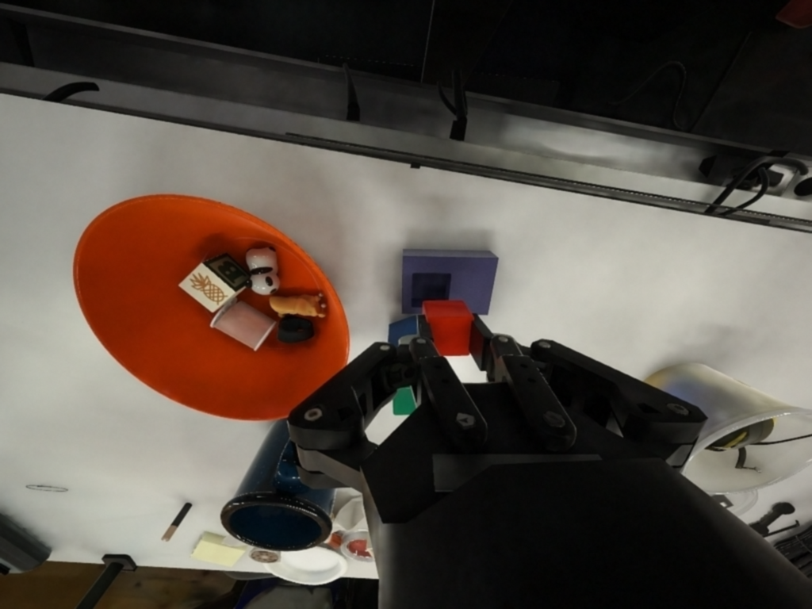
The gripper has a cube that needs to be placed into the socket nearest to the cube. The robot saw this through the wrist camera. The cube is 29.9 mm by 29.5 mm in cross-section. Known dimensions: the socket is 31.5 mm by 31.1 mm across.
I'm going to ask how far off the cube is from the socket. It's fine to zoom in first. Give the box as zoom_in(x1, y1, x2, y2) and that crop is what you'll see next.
zoom_in(370, 260, 490, 380)
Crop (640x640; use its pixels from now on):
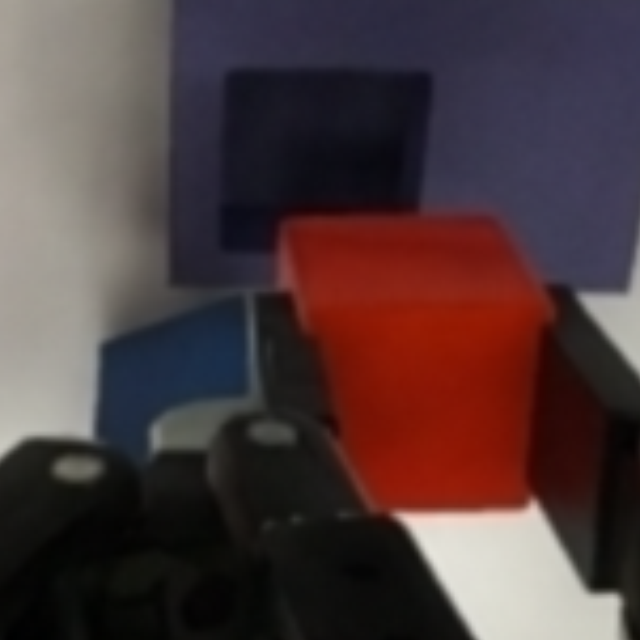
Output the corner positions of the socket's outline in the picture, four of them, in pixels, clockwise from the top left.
[224, 66], [434, 71], [414, 255], [218, 252]
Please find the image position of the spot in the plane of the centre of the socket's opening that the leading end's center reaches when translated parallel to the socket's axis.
[359, 224]
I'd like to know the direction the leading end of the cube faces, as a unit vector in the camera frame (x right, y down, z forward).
[-0.03, -0.38, 0.92]
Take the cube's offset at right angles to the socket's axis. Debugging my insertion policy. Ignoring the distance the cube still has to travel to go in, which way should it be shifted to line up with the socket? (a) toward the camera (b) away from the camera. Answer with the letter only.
a
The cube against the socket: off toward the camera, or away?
away
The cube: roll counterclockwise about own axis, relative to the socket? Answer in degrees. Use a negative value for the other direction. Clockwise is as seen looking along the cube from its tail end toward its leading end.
1.3
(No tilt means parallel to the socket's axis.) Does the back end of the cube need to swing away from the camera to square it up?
Yes
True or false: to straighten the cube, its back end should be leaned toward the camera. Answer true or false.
false
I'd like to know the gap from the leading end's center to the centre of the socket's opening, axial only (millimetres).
27 mm
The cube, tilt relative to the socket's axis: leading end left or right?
left
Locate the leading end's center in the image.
[382, 309]
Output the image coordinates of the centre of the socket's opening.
[322, 164]
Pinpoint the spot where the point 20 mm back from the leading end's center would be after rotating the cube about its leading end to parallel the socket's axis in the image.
[403, 387]
